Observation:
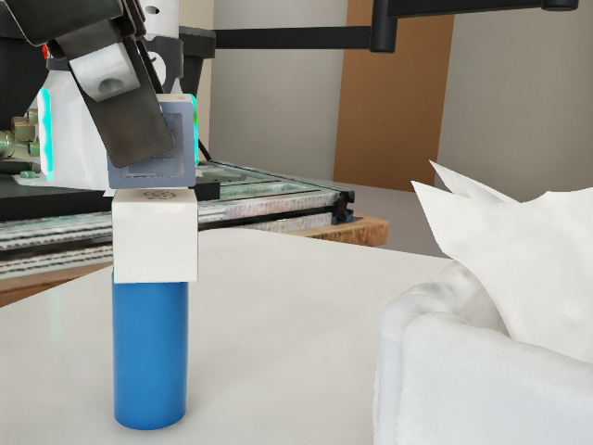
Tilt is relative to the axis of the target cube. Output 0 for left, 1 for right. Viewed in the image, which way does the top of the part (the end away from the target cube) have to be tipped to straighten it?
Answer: 1
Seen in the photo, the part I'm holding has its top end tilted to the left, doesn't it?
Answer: Yes
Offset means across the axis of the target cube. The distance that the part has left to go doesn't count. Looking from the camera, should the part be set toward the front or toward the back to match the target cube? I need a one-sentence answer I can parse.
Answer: It should be set toward the front.
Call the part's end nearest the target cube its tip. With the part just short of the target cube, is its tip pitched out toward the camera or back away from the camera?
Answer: Back away from the camera
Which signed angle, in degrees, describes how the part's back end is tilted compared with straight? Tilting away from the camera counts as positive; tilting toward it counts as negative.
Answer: -4°
